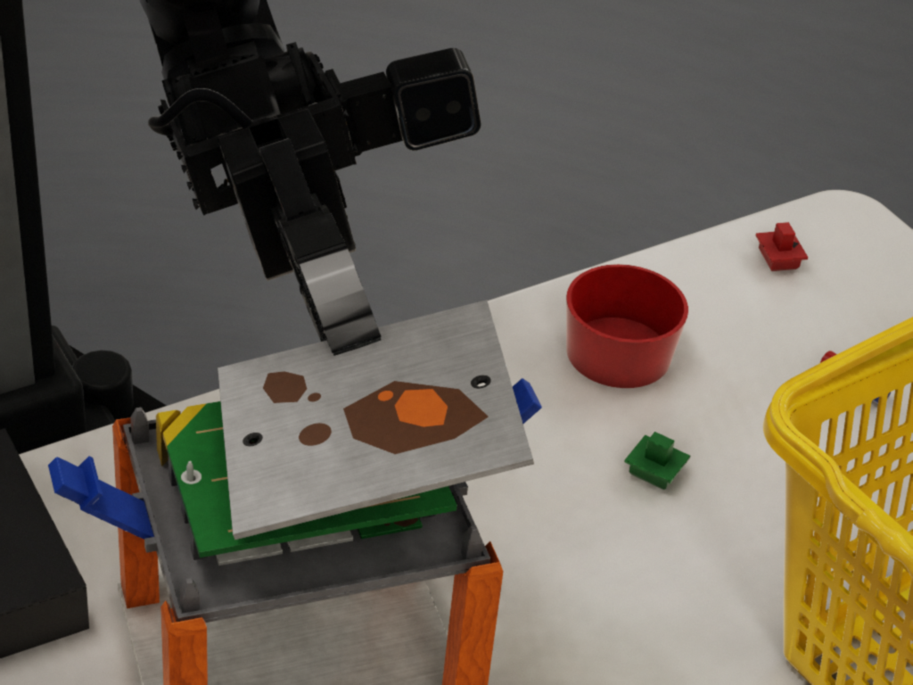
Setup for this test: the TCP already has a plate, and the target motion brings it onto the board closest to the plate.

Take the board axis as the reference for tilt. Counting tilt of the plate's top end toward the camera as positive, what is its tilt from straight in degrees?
-3°

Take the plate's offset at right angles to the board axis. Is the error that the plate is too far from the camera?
No

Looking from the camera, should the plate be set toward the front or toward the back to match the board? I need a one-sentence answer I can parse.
It should be set toward the back.

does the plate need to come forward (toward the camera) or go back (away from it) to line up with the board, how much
back, 5 mm

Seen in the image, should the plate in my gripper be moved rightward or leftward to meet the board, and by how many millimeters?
Leftward, 31 mm

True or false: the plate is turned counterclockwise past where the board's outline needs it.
False

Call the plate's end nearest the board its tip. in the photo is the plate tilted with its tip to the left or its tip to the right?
right

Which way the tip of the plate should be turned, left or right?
It should be turned to the left.
